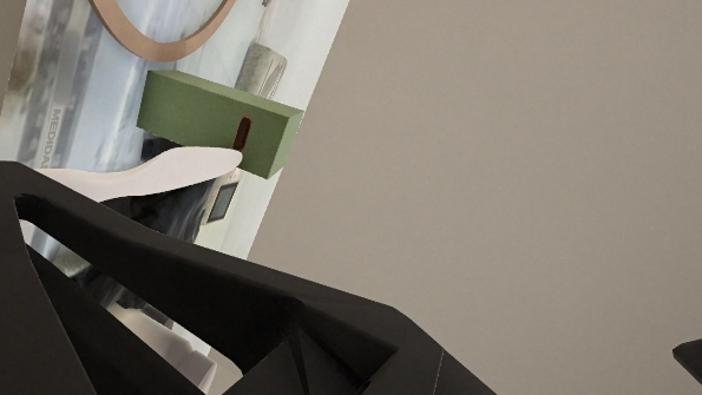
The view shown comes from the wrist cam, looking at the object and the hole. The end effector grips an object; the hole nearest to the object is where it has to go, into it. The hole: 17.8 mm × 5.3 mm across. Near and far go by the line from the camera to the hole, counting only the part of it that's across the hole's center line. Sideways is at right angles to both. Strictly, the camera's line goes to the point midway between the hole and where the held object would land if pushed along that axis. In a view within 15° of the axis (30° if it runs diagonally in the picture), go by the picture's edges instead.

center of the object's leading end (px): (239, 161)
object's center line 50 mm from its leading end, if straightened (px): (192, 188)
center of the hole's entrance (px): (241, 135)

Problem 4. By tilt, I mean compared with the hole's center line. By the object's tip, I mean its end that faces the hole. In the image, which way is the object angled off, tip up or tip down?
Tip down

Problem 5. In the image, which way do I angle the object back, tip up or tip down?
Tip up
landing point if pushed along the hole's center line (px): (241, 160)
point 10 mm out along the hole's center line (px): (233, 139)

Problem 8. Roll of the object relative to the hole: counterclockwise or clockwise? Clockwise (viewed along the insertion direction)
clockwise

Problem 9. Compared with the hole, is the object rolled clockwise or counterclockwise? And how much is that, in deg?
clockwise, 13.1°

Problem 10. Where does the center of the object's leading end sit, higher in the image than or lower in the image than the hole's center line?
lower

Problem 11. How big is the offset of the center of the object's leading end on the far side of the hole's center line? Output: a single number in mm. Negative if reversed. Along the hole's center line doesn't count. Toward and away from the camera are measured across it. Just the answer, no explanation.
+6
